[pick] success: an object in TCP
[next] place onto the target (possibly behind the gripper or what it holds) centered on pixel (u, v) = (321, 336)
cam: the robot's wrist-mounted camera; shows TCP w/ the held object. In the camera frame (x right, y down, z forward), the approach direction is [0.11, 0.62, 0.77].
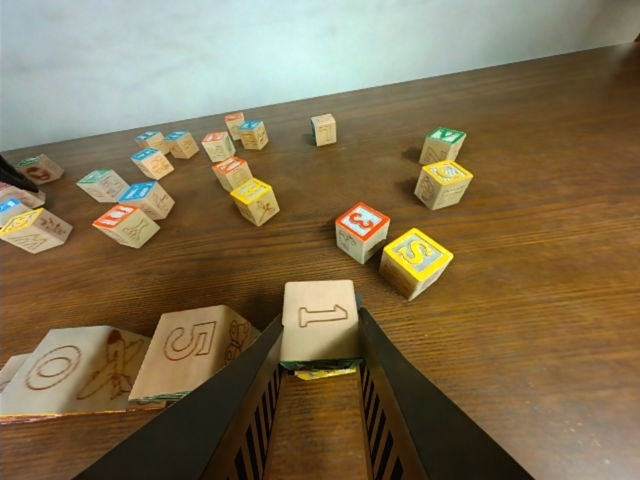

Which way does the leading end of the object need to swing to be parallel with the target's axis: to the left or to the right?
Right
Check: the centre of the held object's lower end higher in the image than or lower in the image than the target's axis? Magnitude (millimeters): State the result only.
0 mm
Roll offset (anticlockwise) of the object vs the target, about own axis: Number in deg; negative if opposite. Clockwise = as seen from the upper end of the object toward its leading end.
-5.7
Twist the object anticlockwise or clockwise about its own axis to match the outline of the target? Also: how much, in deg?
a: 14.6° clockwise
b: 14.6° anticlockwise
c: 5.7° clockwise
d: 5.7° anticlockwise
d
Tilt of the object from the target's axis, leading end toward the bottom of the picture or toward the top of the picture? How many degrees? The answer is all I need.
Down, 0.1°
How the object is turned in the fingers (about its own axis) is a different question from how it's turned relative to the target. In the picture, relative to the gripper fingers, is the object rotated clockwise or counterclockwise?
It's rotated counterclockwise.
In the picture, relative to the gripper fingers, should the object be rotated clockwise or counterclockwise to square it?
It should be rotated clockwise.
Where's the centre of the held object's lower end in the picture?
[320, 335]
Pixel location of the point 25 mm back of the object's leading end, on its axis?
[320, 319]
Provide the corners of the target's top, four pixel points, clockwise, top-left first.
[292, 312], [344, 303], [357, 365], [294, 376]
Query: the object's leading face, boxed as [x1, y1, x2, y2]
[289, 304, 354, 371]
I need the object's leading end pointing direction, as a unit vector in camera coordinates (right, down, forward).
[0.01, 0.63, 0.78]
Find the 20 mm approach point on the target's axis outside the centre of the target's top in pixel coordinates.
[317, 325]
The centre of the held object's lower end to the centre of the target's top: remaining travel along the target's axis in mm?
Unclear from nearly end-on: about 0 to 11 mm. A look from the side would help.
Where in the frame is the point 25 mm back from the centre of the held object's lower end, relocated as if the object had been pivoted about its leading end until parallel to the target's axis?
[314, 319]
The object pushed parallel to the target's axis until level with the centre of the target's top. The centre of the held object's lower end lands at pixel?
[321, 336]
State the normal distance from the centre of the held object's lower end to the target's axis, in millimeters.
0 mm
